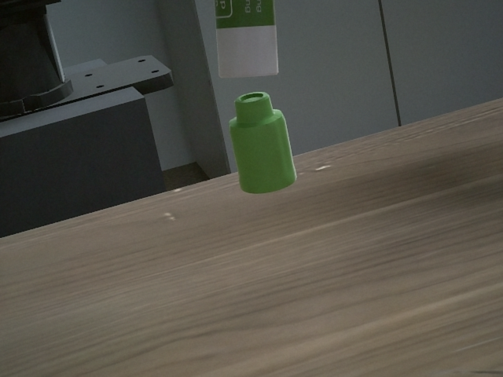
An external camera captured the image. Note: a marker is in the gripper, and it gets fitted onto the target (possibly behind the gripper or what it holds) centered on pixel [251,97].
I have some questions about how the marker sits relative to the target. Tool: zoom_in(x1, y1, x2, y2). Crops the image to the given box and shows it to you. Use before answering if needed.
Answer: zoom_in(190, 0, 350, 160)
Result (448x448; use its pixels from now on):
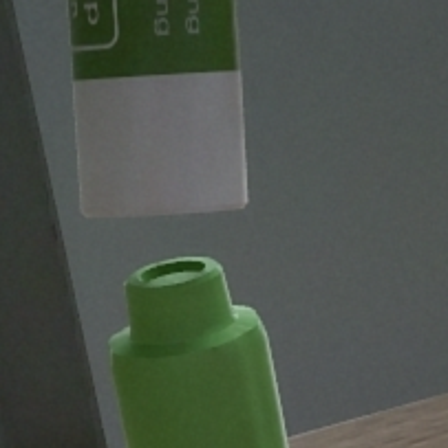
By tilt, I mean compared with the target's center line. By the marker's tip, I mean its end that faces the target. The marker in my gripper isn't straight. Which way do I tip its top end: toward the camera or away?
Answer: Toward the camera.
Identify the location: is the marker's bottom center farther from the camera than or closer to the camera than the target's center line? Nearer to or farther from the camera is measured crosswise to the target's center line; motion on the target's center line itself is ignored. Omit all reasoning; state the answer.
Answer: Closer
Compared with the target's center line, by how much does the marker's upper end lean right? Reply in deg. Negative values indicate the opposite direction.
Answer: 7.9
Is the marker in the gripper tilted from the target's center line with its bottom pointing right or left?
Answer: Left
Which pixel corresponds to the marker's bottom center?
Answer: [165, 212]
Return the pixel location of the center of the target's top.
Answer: [171, 271]
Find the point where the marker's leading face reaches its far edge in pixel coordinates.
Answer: [161, 210]
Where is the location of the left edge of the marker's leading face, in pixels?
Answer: [81, 217]
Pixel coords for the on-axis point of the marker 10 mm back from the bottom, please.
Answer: [159, 115]
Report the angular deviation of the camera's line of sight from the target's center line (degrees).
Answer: 73.9
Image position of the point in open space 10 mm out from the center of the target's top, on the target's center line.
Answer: [153, 181]
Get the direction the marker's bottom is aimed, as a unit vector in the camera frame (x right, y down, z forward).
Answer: [0.06, 0.99, 0.11]
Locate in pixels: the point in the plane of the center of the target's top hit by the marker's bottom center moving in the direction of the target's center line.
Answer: [179, 284]
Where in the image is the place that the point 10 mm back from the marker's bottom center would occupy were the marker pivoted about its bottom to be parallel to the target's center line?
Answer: [146, 119]
